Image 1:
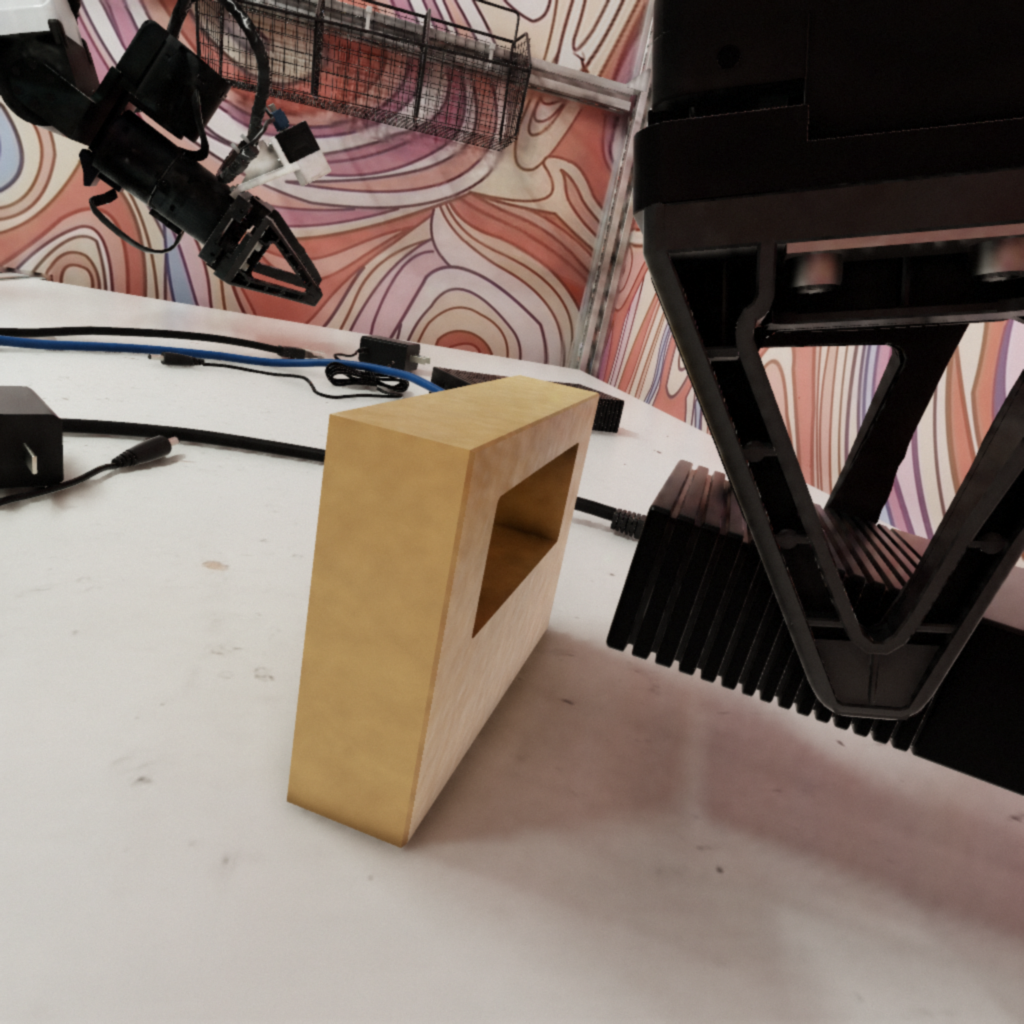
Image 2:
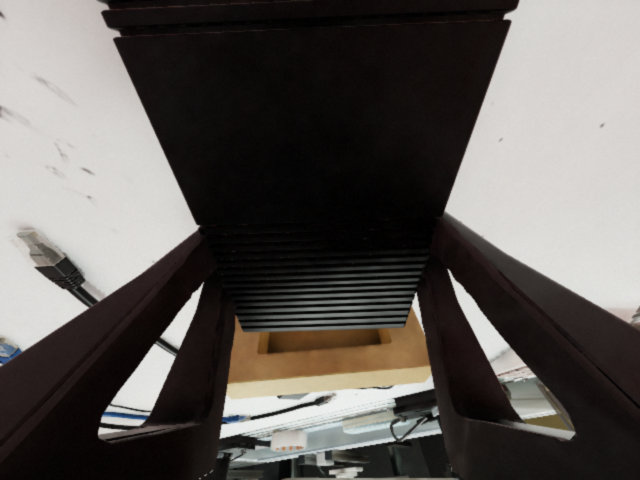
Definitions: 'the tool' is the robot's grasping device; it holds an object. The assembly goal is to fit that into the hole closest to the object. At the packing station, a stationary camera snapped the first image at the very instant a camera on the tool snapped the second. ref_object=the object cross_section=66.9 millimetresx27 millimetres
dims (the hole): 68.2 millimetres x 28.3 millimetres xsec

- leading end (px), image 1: (645, 534)
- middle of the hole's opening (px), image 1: (534, 524)
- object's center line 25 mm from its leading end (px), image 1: (762, 573)
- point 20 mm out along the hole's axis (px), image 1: (621, 548)
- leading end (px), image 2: (322, 304)
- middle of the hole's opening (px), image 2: (323, 322)
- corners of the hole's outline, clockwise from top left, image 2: (264, 304), (377, 295), (392, 343), (256, 355)
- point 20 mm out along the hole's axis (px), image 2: (321, 301)
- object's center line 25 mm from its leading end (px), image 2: (321, 264)
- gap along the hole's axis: 0.0243 m
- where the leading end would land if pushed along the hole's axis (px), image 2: (324, 330)
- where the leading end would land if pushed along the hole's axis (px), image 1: (538, 505)
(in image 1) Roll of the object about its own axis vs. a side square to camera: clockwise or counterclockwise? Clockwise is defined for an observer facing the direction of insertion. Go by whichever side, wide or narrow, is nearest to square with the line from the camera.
counterclockwise
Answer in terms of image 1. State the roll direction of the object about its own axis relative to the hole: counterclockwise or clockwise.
clockwise
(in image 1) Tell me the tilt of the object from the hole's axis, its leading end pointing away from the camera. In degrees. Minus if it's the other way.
0
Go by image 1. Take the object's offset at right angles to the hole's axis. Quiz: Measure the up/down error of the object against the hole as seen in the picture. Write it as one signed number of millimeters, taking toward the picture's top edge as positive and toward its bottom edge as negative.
+4.2 mm
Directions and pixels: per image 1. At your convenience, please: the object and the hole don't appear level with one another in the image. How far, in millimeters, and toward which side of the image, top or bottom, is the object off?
Toward the top, 4.2 mm
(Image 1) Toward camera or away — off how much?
1.6 mm toward the camera.
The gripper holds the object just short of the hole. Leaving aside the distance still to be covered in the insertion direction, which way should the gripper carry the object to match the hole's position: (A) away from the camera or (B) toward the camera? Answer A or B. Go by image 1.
A
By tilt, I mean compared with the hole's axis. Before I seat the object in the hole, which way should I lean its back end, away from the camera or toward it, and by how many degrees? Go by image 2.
Toward the camera, by 3 degrees.
